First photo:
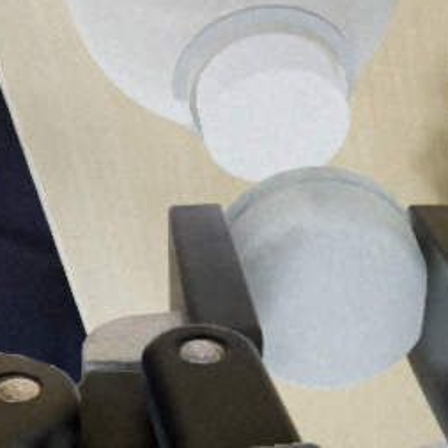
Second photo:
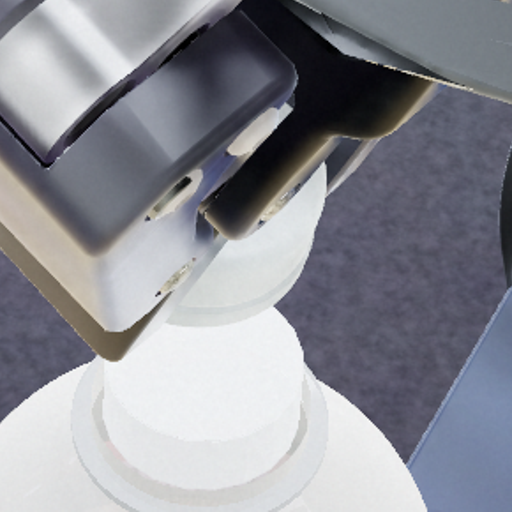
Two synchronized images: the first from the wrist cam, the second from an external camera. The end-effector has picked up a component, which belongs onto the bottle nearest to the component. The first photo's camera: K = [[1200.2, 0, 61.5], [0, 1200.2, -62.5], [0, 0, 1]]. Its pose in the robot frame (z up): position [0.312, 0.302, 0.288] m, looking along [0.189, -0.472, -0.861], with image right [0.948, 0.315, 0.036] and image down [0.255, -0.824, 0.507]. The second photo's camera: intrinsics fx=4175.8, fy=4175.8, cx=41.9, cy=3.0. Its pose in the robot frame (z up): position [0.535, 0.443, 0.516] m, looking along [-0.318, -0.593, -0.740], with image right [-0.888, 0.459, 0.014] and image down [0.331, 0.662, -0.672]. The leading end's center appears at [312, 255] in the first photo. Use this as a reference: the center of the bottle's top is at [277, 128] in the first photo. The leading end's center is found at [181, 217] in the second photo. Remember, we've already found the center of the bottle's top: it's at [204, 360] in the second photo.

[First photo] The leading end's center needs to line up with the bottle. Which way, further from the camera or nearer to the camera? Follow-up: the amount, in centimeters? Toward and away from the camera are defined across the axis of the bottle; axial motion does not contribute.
nearer, 0.38 cm
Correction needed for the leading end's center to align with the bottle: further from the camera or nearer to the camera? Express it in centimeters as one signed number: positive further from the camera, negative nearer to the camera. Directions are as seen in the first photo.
-0.38
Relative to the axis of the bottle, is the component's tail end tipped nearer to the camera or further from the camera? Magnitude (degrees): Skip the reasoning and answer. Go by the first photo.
nearer, 11.5°
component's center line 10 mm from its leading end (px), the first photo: [326, 300]
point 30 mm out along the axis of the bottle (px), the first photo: [320, 276]
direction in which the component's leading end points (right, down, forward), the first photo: [0.02, -0.33, 0.94]
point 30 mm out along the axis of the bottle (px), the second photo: [216, 187]
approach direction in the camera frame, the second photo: [-0.01, 0.67, 0.74]
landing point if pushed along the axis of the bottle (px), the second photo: [173, 346]
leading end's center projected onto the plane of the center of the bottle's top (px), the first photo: [280, 147]
